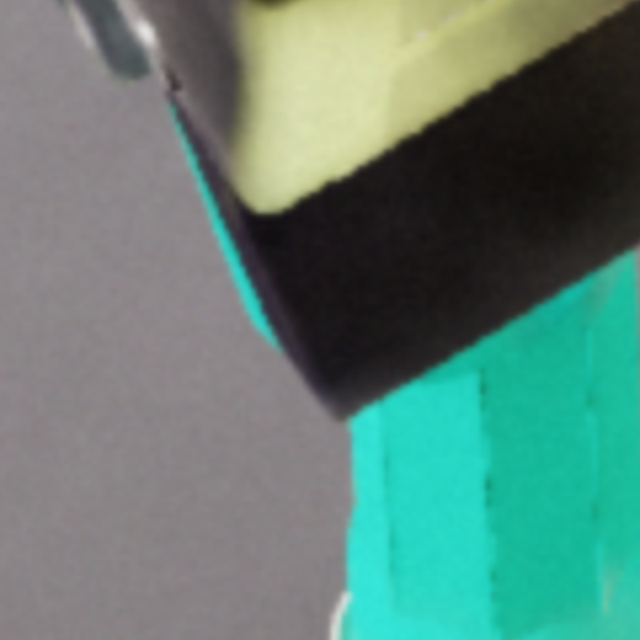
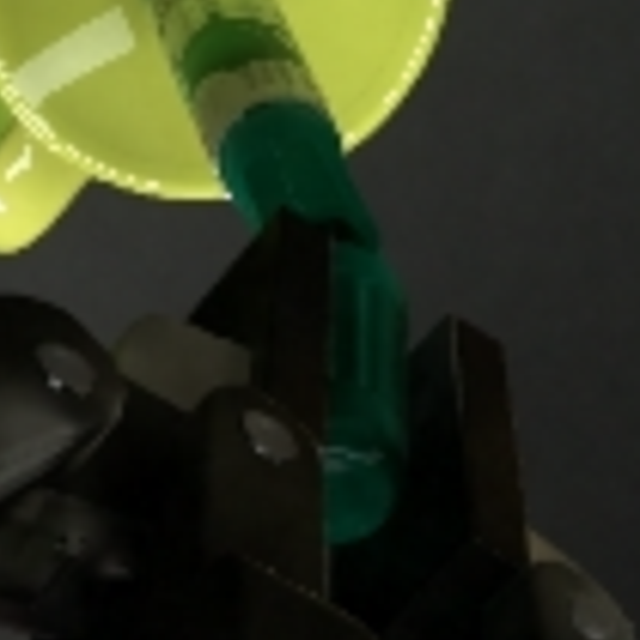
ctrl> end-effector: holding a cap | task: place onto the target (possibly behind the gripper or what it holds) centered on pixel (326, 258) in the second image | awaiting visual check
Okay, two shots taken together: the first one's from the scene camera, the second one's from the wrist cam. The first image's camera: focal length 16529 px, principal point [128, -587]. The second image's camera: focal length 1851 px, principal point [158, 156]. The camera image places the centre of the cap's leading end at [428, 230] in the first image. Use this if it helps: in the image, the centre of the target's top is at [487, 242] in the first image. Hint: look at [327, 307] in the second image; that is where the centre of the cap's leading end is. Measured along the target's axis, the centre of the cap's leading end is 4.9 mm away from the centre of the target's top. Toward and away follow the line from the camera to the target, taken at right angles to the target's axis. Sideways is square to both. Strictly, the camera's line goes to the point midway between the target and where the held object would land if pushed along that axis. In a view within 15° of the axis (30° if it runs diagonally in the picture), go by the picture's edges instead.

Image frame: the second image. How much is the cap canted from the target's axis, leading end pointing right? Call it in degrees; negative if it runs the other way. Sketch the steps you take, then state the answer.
Leading end at [327, 307]
30 mm back along its center line: [328, 475]
If it were straight, that would be at [387, 445]
The difference has a component of 66.1 px left
At about 10.68 px/mm, that's 66.1 / 10.68 = 6.2 mm
Its back end leans asin(6.2 / 30) = 12° that way, so its leading end points right
Answer: 12

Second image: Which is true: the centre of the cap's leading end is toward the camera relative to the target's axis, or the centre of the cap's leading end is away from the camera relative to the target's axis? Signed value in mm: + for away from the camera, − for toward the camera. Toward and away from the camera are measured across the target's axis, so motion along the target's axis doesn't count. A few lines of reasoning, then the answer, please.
The second image: leading end at [327, 307], target at [326, 258]
The first image: leading end at [428, 230], target at [487, 242]
Let g be the gap along the axis, d the offset away from the second image's camera, and s the offset to the right in the second image
s ≈ -2.1 mm
In the second image it looks 4.9 mm out along the axis: 0.45 g + 0.89 d + 0.01 s = 4.9
In the first image it looks 0.7 mm out along the axis: 0.59 g - 0.8 d - 0.13 s = 0.7
Solving: g = 4.9 mm, d = 3.1 mm
Answer: 3.1
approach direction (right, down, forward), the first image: [0.05, 0.63, 0.78]
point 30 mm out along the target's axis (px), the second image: [384, 386]
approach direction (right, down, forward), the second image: [-0.10, -0.36, 0.93]
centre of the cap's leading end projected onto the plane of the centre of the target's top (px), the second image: [318, 288]
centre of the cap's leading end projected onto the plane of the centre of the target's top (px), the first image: [432, 295]
